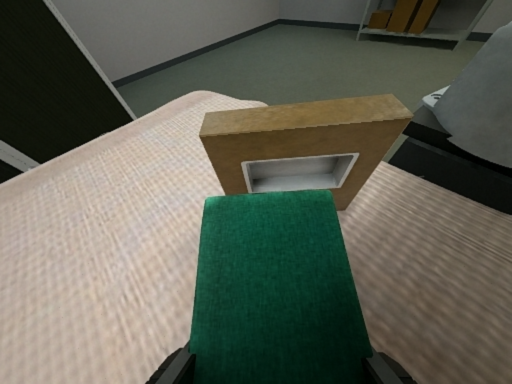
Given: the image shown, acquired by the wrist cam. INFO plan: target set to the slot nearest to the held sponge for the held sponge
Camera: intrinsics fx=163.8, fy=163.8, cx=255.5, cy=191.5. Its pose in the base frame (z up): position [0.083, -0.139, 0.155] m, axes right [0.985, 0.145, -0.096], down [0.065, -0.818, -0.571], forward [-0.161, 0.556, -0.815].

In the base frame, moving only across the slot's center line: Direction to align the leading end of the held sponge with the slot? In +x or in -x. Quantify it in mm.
+x, 22.0 mm

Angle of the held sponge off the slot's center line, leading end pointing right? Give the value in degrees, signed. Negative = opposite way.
1

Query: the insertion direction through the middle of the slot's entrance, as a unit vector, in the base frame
[-0.15, 0.99, 0.00]

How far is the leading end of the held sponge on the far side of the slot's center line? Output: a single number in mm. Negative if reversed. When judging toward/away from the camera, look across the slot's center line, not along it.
-12.4

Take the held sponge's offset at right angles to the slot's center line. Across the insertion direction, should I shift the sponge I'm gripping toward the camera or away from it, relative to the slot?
I should shift it away from the camera.

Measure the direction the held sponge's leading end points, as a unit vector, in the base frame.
[-0.15, 0.98, 0.11]

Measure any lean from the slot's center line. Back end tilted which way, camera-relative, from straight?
Away from the camera.

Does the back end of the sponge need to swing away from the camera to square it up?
No
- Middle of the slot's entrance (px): (295, 176)
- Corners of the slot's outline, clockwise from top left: (245, 163), (354, 154), (337, 186), (251, 192)
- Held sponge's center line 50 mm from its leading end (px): (272, 303)
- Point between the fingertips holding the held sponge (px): (276, 365)
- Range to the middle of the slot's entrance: 12.5 cm
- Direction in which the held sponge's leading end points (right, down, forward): [-0.02, -0.88, 0.48]
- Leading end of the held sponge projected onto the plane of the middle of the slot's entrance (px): (265, 169)
